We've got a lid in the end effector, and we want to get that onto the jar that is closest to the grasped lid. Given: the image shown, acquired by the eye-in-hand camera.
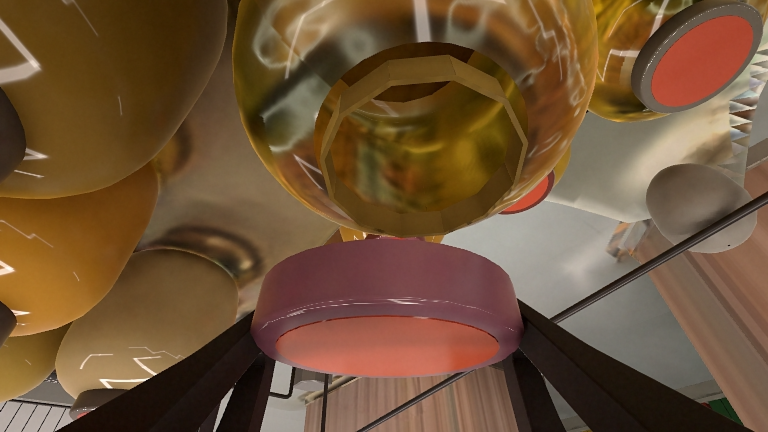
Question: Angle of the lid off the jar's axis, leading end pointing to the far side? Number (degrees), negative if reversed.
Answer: -8

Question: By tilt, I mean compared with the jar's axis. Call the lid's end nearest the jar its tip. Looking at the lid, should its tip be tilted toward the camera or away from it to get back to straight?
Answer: away

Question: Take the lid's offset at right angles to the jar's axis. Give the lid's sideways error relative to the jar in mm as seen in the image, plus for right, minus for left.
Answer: -14.1 mm

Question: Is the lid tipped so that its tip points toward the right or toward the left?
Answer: Its tip points toward the right.

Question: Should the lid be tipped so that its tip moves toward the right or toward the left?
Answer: Its tip should move toward the left.

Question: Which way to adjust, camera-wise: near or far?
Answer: Near.
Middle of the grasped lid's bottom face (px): (387, 301)
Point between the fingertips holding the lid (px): (387, 313)
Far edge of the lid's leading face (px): (396, 337)
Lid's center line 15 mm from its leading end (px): (387, 353)
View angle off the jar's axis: 40°
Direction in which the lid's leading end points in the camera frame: [0.00, -0.82, 0.57]
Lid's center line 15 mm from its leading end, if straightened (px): (389, 350)
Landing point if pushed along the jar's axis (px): (384, 227)
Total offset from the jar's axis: 27.3 mm
